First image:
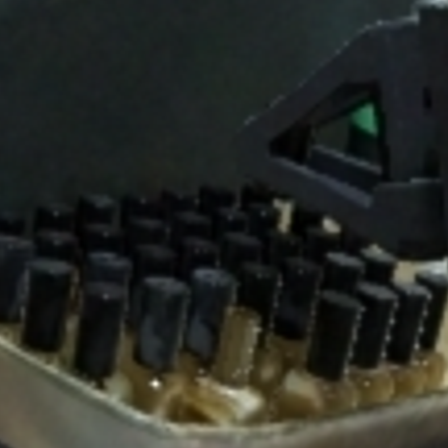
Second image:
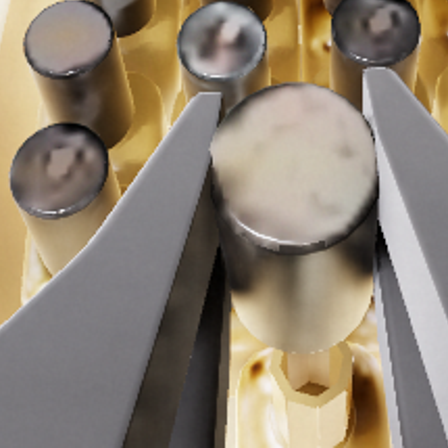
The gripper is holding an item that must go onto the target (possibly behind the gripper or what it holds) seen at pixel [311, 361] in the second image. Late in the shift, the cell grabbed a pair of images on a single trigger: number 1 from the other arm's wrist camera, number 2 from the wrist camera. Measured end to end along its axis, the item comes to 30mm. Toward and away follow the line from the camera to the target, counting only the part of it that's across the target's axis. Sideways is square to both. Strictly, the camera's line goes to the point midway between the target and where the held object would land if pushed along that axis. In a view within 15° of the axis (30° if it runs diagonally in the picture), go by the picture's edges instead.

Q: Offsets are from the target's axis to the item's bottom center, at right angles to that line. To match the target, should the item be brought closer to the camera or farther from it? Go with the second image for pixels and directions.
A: Farther
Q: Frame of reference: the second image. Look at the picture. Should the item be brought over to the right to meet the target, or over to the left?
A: right
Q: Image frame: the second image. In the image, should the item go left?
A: No
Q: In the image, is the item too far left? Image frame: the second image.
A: Yes
